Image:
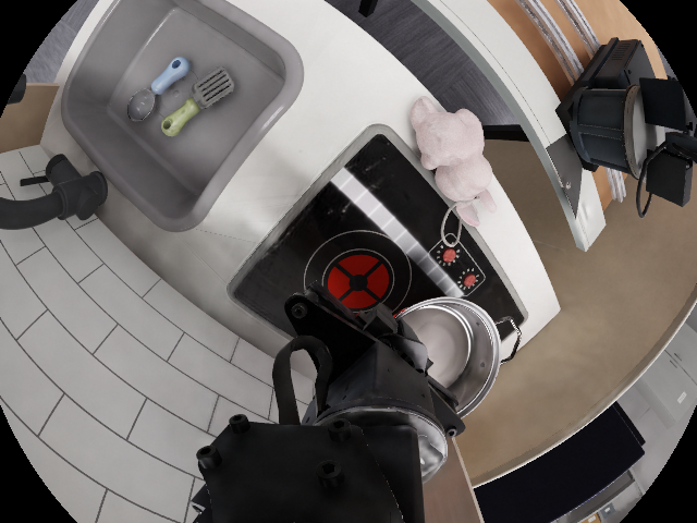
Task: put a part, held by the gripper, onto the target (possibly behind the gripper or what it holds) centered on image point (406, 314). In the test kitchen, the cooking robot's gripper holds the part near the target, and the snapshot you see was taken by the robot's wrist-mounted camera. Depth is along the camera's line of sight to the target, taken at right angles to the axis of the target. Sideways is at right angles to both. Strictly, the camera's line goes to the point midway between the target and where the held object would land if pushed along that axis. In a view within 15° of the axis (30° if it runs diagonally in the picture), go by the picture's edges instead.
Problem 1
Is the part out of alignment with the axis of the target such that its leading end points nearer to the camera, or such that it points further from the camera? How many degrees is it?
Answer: further, 22 degrees

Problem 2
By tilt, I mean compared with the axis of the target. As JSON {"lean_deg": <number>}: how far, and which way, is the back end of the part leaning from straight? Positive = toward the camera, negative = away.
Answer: {"lean_deg": 22}

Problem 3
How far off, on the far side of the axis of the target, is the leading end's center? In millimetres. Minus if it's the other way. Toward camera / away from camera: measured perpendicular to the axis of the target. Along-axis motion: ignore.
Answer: -0.9

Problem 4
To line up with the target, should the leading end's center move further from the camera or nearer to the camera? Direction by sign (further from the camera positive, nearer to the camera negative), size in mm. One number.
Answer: 0.9

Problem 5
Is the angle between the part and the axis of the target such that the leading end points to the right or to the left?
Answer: left

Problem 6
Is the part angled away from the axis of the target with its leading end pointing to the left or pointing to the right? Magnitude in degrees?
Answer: left, 9 degrees

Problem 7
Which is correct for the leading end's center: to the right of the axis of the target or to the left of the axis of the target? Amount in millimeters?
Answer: right, 0.4 mm

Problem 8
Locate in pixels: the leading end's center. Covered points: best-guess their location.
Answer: (424, 356)

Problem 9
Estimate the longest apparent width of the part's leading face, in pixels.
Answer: 105 px

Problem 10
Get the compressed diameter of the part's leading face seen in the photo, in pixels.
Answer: 89 px

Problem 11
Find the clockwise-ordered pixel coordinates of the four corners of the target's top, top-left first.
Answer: (380, 129), (525, 319), (412, 405), (230, 295)

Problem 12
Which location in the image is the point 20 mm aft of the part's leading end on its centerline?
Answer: (433, 366)

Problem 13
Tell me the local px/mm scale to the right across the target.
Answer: 1.1

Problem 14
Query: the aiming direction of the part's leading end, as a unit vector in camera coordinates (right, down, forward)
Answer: [-0.04, -0.02, 1.00]

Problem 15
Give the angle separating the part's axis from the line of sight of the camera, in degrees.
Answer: 29 degrees

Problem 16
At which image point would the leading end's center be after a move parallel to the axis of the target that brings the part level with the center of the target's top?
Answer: (406, 313)
